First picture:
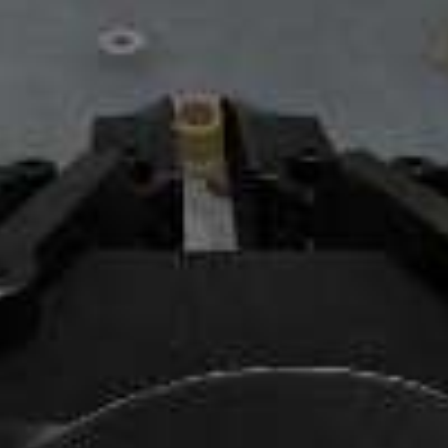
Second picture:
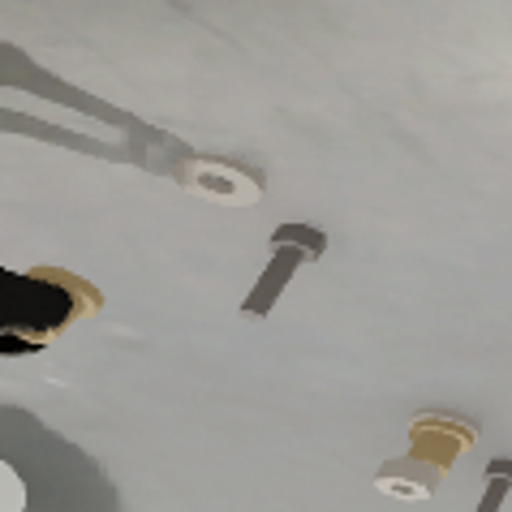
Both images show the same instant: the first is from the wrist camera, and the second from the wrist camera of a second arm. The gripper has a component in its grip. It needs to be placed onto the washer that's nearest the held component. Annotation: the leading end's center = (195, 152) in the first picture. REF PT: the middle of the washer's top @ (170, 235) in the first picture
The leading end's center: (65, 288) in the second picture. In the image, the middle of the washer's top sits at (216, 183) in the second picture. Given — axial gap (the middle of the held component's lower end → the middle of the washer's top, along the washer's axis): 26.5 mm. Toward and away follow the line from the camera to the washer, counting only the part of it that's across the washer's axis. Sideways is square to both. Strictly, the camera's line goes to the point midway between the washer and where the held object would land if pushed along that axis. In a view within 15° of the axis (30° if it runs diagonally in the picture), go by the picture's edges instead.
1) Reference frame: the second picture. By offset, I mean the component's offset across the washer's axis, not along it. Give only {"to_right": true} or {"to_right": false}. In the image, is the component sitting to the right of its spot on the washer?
{"to_right": false}
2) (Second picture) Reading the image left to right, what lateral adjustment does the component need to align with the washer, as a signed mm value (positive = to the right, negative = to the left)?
+10.1 mm
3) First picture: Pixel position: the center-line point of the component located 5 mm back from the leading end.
(196, 131)
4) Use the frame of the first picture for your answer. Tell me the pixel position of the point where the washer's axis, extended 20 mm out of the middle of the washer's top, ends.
(171, 148)
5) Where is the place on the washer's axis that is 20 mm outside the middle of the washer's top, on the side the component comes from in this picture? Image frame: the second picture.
(154, 269)
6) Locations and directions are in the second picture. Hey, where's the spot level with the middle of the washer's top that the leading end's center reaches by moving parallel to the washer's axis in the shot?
(153, 172)
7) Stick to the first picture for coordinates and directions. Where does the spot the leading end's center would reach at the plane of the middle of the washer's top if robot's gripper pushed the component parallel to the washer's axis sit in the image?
(193, 272)
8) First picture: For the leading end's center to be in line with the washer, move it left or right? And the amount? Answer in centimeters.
0.46 cm left
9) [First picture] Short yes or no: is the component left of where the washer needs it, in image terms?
No
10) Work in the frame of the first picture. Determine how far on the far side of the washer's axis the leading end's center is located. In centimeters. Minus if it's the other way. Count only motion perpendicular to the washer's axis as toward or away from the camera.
-1.01
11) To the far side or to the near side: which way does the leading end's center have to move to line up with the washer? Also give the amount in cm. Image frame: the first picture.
1.01 cm to the far side
